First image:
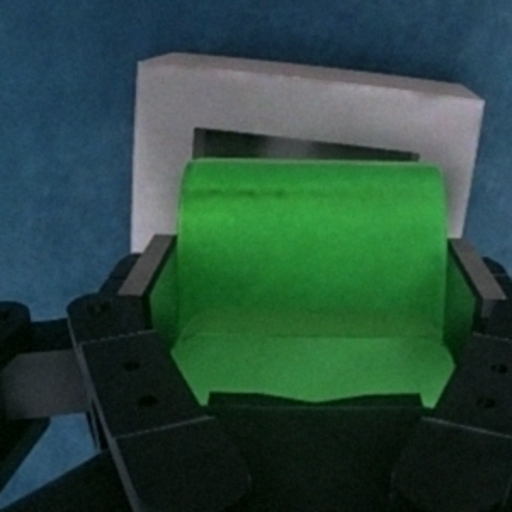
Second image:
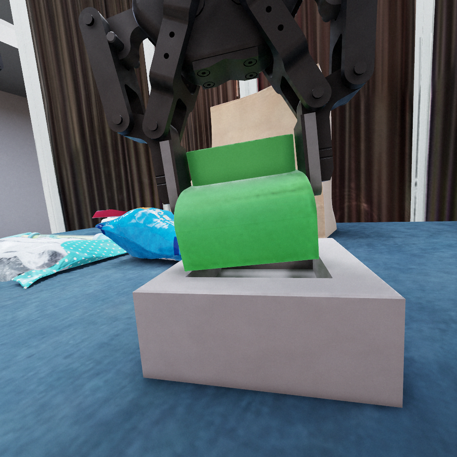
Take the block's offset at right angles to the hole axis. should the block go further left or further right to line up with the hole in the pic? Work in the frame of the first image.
further left
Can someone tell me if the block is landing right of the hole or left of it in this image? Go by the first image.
It's landing right of it.
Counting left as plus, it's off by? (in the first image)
-5.6 mm
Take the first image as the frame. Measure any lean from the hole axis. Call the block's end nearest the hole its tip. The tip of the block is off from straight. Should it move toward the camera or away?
toward
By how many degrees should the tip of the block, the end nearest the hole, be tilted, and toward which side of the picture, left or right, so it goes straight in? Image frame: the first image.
2° to the right
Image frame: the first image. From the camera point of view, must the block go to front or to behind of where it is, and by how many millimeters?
To front, 2.2 mm
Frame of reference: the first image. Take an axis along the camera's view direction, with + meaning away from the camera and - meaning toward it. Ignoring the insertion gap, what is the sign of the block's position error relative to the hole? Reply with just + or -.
+
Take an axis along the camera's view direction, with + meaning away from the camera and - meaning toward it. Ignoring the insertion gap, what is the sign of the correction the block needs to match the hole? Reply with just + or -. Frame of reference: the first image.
-
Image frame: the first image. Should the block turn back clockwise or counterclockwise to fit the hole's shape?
clockwise
